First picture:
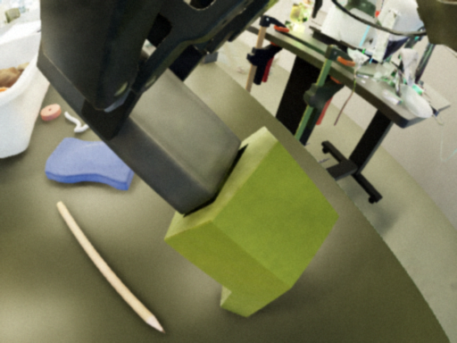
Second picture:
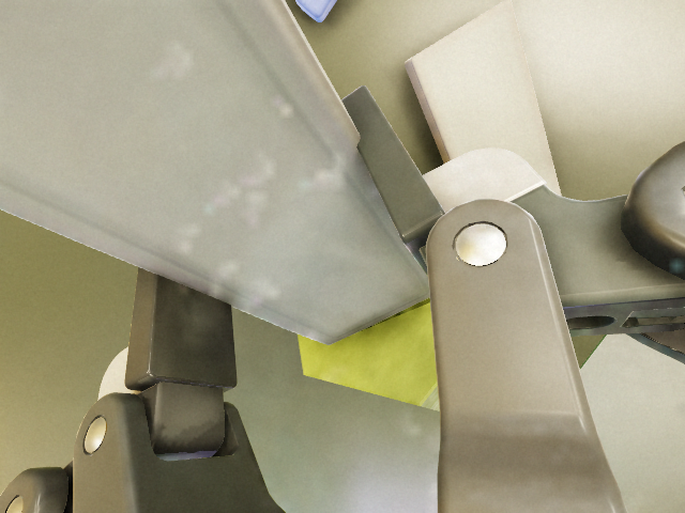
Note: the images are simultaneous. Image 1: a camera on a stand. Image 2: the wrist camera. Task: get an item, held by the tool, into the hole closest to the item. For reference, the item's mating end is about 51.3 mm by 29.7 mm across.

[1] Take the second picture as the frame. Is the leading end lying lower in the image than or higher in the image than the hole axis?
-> lower
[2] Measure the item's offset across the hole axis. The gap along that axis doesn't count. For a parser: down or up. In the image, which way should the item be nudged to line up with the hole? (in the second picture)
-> up
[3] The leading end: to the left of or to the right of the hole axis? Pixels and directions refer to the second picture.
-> left
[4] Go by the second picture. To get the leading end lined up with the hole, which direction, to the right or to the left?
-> right
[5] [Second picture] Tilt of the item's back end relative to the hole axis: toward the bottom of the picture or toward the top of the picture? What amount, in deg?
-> 0°
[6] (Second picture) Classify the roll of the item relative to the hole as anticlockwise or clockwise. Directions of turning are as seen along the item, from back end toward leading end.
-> anticlockwise
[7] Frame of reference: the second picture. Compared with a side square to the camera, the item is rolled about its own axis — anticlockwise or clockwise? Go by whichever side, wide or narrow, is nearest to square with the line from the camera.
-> clockwise
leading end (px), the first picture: [214, 178]
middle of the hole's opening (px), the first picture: [216, 178]
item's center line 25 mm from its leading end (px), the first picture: [183, 147]
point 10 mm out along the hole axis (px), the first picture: [204, 167]
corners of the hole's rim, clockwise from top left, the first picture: [218, 163], [249, 142], [214, 202], [181, 219]
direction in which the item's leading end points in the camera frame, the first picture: [0.69, 0.68, 0.25]
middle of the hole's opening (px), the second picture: [378, 283]
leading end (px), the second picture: [372, 288]
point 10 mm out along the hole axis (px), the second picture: [369, 273]
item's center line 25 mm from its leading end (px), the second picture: [344, 262]
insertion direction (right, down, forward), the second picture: [0.44, 0.43, 0.79]
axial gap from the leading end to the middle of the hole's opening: 2.0 mm
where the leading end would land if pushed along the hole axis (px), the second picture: [374, 290]
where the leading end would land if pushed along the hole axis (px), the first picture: [217, 180]
